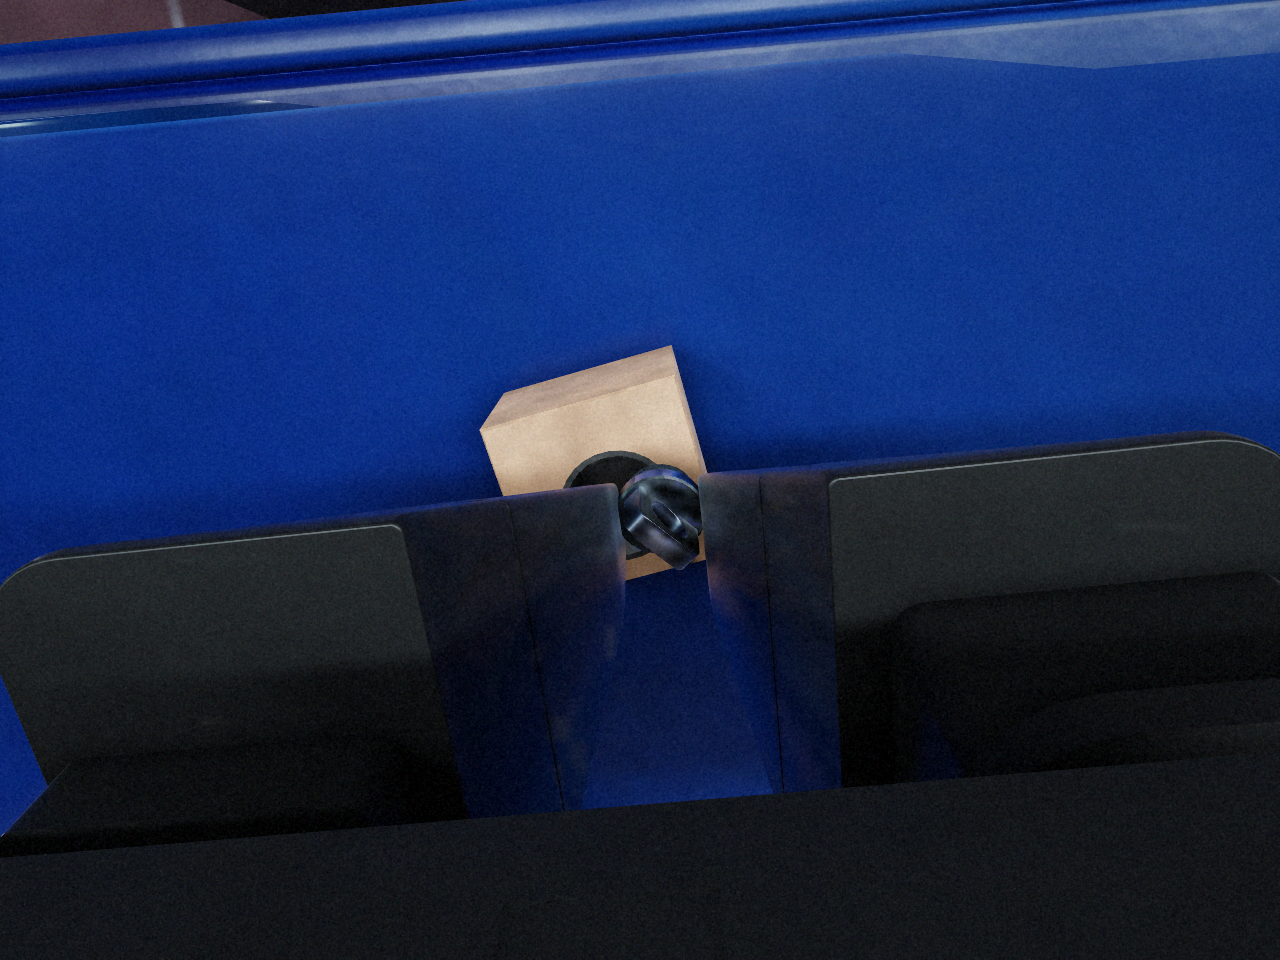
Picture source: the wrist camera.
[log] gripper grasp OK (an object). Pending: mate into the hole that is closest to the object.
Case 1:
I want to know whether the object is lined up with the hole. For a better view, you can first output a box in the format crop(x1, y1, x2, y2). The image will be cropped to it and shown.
crop(460, 300, 790, 630)
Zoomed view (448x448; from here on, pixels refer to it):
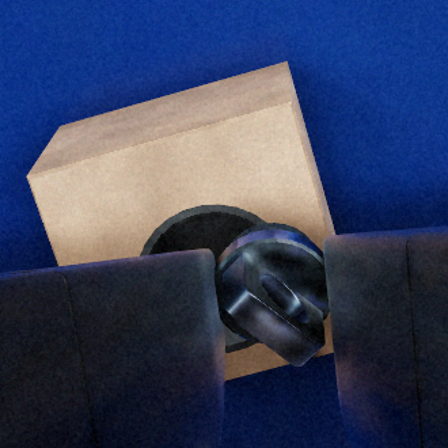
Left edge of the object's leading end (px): (223, 262)
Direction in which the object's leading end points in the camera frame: [0.00, -0.47, 0.88]
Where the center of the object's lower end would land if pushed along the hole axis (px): (270, 227)
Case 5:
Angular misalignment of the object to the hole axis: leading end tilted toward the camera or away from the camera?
Toward
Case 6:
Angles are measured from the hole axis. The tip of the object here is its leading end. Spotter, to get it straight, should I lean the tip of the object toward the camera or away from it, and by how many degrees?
Away from the camera, 10°
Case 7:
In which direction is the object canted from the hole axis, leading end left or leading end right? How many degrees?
Left, 1 deg
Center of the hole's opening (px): (215, 280)
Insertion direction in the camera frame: [0.01, -0.32, 0.95]
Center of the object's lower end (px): (271, 264)
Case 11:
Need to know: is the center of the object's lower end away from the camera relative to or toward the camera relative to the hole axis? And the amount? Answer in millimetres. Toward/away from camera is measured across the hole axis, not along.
Toward, 6.8 mm
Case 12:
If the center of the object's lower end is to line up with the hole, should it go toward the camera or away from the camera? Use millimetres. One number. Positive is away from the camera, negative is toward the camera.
+6.8
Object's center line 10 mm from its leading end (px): (273, 312)
